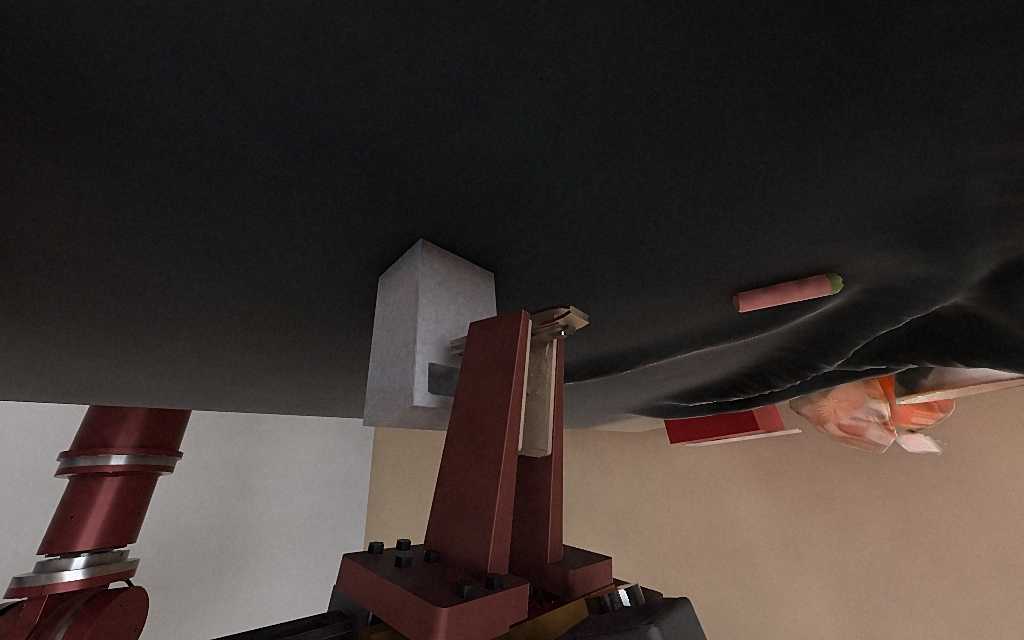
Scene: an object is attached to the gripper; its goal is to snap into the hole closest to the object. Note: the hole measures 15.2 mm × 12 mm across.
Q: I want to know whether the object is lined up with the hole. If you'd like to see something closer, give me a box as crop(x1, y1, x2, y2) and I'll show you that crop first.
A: crop(370, 290, 530, 450)
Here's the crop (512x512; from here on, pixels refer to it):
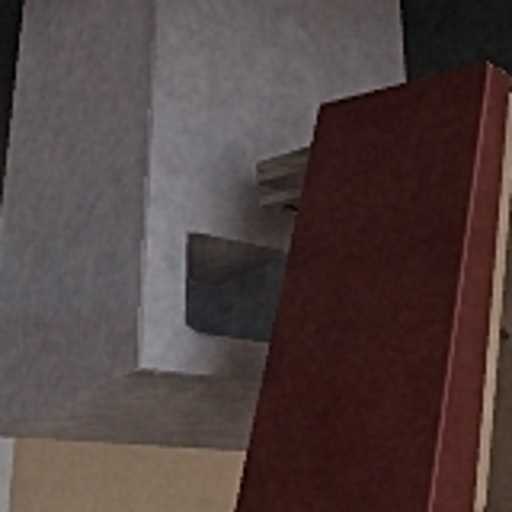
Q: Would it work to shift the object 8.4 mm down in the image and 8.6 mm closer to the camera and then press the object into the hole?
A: Not yet. Swing the object's back end 9° up in the image, pivoting on its leading end. Twist it 2° clockwise, as seen from its back end. Then make that move, and guide it straight in.
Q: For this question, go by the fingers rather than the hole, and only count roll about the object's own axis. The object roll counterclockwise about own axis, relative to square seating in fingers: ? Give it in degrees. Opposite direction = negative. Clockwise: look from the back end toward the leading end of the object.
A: +6
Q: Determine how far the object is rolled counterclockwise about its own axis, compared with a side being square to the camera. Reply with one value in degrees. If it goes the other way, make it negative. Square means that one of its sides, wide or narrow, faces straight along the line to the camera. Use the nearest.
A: -22
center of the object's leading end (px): (283, 192)
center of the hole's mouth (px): (240, 289)
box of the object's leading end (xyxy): [252, 161, 311, 222]
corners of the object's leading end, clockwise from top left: (255, 161), (311, 177), (310, 222), (252, 209)
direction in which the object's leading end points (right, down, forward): [-0.77, 0.23, 0.59]
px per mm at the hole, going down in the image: 8.4
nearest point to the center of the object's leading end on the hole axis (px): (263, 279)
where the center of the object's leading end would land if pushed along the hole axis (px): (261, 203)
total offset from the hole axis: 12.0 mm
